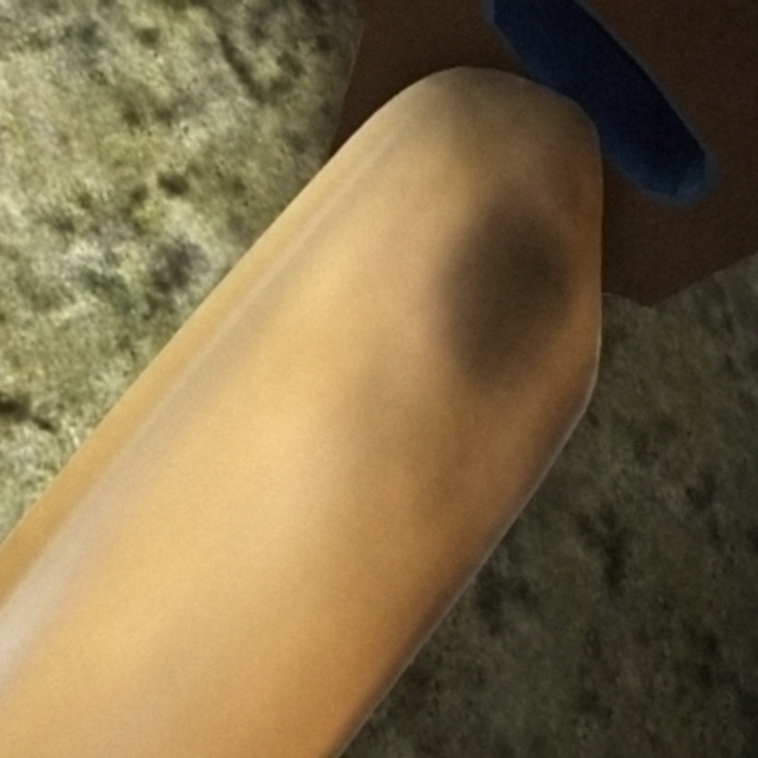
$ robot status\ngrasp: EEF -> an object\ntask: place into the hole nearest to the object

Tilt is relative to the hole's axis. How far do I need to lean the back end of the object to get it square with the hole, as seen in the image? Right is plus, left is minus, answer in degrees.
3°
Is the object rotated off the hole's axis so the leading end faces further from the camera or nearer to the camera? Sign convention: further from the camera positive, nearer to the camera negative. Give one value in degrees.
1
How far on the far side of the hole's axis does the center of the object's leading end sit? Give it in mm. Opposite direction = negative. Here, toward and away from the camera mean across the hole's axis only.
1.7
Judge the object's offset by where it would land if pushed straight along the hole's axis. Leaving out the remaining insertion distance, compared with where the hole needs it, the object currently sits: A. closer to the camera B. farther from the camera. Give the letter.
B
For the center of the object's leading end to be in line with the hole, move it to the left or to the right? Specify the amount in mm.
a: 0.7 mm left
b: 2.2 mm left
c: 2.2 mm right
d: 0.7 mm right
c
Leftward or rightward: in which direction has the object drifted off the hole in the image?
Leftward
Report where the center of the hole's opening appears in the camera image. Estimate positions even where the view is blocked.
(600, 87)
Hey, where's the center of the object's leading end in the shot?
(553, 129)
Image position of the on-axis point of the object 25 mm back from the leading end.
(467, 244)
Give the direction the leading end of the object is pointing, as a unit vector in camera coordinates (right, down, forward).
[0.52, -0.58, 0.63]
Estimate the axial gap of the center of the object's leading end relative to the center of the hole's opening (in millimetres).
9.3 mm
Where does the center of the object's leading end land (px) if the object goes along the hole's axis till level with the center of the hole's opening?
(577, 89)
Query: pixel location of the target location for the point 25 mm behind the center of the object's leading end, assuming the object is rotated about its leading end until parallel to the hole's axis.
(479, 254)
